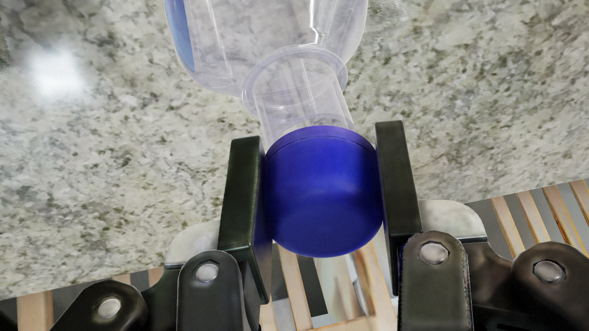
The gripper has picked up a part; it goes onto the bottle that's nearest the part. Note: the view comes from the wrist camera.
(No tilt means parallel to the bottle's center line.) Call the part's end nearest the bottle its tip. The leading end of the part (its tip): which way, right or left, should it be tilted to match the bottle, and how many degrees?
Left, 10°

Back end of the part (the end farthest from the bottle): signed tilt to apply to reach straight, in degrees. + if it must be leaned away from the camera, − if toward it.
13°

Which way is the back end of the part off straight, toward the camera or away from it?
Toward the camera, by 13°.

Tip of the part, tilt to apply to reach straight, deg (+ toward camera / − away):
13°

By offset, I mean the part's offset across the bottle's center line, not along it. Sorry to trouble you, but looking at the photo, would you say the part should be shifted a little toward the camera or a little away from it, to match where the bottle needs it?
away
